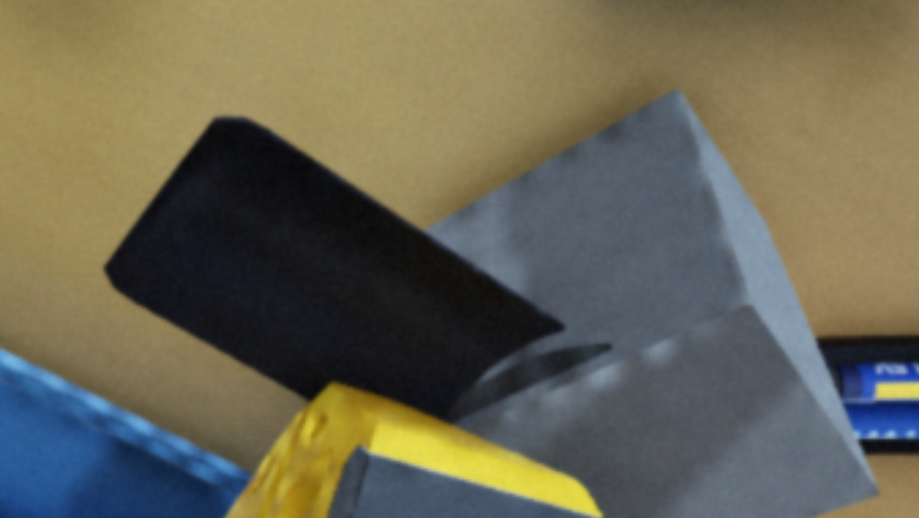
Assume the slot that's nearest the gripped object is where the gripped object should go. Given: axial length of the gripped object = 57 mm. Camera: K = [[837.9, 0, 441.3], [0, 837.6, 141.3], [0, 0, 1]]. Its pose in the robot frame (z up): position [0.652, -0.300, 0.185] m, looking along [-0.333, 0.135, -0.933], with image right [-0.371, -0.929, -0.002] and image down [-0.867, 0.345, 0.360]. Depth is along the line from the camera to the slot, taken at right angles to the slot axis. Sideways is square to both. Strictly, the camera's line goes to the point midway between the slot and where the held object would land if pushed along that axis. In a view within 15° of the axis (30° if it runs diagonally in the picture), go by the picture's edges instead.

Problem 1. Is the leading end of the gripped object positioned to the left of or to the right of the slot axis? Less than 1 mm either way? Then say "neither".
left
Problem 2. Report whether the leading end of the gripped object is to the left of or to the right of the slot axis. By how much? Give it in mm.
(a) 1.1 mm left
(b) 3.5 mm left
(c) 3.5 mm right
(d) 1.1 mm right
b
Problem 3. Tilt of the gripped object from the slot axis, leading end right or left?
right
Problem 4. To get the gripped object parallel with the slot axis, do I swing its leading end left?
yes
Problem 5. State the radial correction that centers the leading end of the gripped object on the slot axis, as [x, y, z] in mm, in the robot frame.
[0.4, -1.6, -5.5]
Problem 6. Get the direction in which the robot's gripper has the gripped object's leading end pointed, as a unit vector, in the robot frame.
[-0.86, -0.51, -0.07]
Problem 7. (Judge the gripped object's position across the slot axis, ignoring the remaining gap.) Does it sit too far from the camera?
No.
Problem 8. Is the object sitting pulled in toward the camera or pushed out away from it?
Pulled in toward the camera, 4.6 mm.
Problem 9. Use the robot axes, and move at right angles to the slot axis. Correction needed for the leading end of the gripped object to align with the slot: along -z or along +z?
-z
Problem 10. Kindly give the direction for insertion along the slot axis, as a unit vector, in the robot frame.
[-0.97, -0.24, 0.00]
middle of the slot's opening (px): (510, 381)
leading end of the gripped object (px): (484, 383)
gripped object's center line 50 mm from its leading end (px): (204, 214)
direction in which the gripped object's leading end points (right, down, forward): [0.79, 0.55, 0.28]
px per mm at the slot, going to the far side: 3.4
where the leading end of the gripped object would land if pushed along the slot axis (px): (504, 407)
